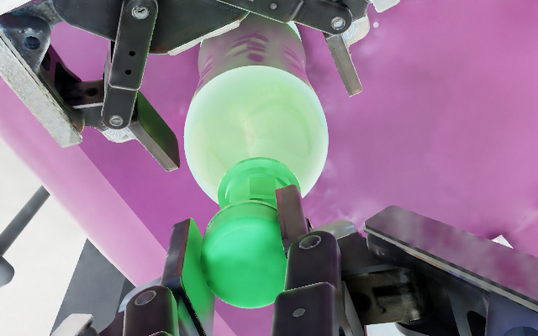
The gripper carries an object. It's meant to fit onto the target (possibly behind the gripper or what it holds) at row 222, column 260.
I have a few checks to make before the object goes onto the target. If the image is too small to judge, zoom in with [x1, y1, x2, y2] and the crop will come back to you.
[130, 100, 340, 310]
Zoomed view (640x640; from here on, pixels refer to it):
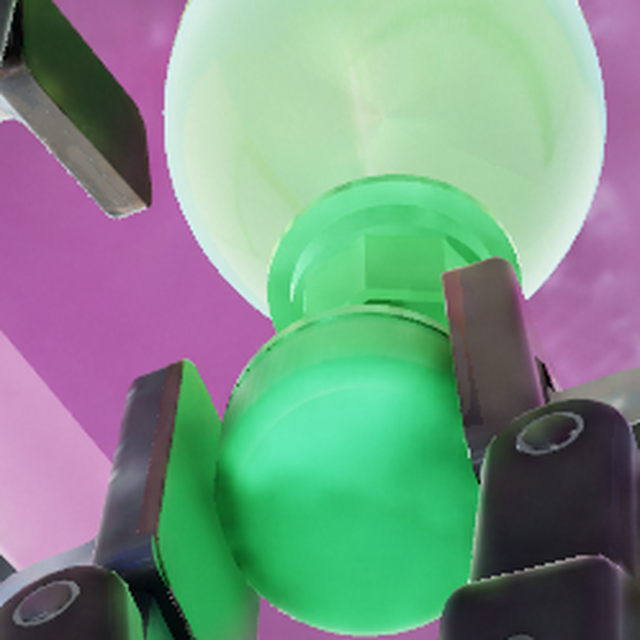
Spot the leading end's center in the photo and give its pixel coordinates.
(366, 439)
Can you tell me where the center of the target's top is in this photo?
(399, 372)
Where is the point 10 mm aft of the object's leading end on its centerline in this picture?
(366, 479)
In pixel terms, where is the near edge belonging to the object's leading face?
(361, 303)
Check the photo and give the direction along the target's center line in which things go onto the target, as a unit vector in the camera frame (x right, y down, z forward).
[-0.04, -0.49, 0.87]
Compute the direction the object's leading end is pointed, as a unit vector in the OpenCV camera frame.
[-0.03, -0.26, 0.96]
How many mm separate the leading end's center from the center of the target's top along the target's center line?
24.7 mm
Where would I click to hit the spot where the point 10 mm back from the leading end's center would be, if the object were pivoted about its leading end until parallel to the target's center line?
(368, 501)
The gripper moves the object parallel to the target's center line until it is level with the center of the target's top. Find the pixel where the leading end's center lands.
(363, 310)
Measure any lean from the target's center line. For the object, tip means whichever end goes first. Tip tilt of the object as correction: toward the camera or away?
As correction, the tip should be tilted 14° toward the camera.
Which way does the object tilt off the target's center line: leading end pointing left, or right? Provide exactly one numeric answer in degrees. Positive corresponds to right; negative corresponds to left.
0
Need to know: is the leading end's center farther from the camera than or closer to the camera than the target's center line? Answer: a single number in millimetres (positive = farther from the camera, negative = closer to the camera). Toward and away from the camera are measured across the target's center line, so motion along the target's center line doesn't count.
-8.8
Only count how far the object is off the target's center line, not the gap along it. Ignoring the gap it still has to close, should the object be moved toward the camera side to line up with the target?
No
